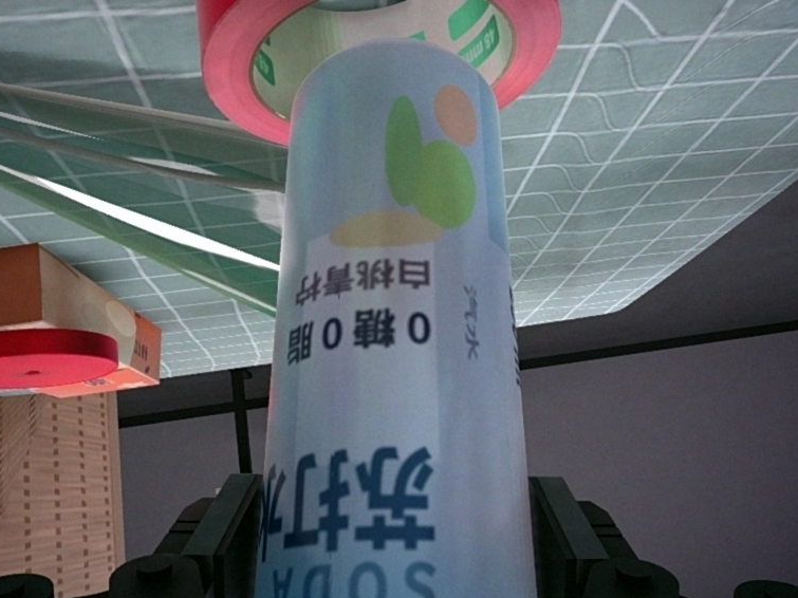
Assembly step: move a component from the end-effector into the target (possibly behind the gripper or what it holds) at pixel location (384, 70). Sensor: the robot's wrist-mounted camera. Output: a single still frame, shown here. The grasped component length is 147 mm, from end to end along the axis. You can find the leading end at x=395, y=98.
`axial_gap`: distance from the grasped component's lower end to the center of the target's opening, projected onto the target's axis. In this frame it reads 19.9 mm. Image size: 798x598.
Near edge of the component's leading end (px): x=387, y=32
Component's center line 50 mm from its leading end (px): x=395, y=270
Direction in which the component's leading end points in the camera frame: [0.00, -0.90, 0.44]
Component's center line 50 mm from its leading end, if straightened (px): x=425, y=285
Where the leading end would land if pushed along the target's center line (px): x=384, y=30
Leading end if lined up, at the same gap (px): x=394, y=133
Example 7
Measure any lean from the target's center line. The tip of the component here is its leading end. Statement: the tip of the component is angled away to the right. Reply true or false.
true
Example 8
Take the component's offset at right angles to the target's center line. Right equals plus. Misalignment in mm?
1.7 mm
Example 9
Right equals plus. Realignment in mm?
-1.7 mm
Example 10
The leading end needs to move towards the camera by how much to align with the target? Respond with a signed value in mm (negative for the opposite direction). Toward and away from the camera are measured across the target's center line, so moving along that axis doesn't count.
-18.6
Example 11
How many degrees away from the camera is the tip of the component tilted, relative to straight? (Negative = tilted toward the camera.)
12°
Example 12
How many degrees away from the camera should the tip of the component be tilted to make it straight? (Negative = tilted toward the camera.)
-12°
